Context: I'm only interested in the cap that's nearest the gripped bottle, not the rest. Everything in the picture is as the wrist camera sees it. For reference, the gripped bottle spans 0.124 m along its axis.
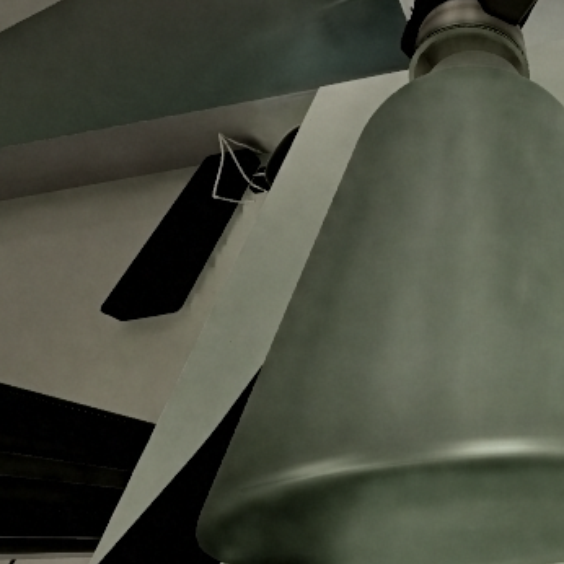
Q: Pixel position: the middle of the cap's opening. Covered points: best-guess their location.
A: (469, 81)

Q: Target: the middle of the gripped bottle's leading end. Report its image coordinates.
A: (475, 96)

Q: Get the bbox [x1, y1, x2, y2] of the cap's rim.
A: [413, 32, 525, 121]

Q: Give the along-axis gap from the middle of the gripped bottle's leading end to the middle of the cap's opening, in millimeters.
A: 6.8 mm

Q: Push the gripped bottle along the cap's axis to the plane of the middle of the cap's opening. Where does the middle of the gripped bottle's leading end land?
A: (475, 86)

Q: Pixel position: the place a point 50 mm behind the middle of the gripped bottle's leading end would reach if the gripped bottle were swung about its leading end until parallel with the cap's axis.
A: (472, 194)

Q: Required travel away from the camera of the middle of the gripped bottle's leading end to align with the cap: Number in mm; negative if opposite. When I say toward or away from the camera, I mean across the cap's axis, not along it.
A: -2.9

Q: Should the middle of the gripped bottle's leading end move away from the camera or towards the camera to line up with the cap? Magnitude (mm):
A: towards, 2.9 mm

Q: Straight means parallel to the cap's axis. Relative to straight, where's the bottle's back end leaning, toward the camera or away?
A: It's leaning toward the camera.

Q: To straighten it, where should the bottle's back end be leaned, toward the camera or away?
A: It should be leaned away from the camera.
